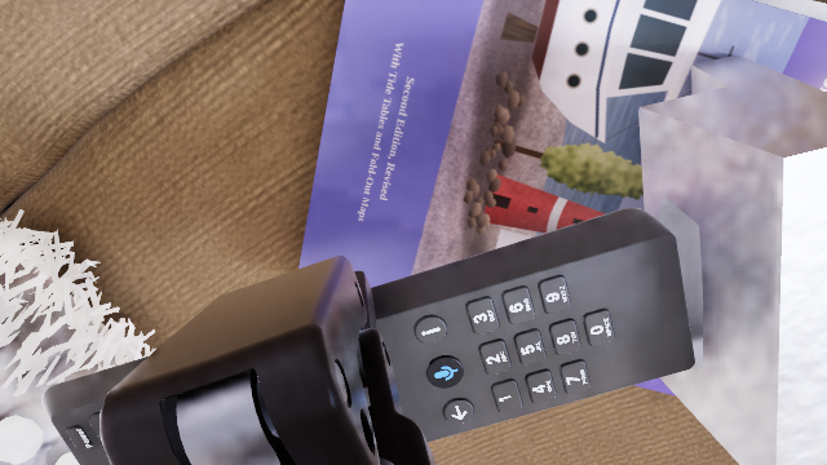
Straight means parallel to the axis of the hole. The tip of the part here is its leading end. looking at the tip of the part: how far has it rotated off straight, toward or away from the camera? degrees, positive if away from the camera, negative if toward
-8°

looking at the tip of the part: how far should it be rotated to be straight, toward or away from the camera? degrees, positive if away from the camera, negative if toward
+8°

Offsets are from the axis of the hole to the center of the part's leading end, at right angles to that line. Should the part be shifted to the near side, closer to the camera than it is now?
No

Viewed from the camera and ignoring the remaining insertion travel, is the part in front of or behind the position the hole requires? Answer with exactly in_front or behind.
in_front

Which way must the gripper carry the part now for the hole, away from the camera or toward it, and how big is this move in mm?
Away from the camera, 3.8 mm.

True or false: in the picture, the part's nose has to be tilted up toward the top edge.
False

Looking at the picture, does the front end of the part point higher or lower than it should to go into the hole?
higher
